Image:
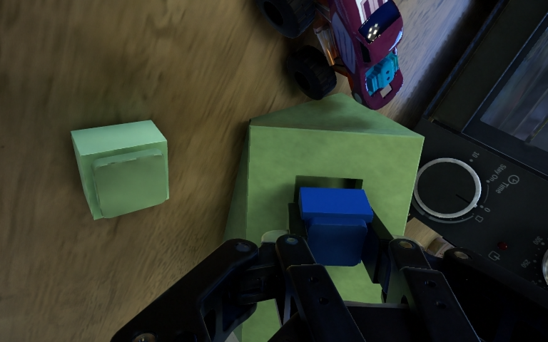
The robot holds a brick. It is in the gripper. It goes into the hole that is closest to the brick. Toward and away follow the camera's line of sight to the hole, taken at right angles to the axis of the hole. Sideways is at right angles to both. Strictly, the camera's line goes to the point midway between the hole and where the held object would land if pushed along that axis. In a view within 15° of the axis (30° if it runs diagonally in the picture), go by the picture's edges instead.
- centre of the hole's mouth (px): (325, 208)
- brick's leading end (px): (327, 213)
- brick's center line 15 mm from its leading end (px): (331, 233)
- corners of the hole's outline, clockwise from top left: (295, 175), (363, 179), (353, 239), (290, 235)
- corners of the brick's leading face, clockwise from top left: (299, 186), (364, 189), (353, 236), (294, 234)
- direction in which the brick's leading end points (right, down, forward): [0.01, -0.54, 0.84]
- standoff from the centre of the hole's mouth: 0.006 m
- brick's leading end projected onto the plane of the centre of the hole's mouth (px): (326, 208)
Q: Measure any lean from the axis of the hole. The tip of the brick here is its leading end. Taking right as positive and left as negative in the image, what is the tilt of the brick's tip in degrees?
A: 6°
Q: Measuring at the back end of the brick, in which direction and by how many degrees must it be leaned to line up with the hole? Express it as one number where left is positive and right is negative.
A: -6°
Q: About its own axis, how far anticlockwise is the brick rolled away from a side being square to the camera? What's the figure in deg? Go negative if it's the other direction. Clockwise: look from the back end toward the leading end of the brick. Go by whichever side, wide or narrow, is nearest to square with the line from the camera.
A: -16
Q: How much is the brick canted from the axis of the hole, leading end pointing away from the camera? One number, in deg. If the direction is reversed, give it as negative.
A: -13
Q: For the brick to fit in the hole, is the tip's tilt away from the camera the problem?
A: No
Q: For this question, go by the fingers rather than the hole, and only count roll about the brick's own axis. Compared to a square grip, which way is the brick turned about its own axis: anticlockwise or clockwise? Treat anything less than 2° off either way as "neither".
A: neither
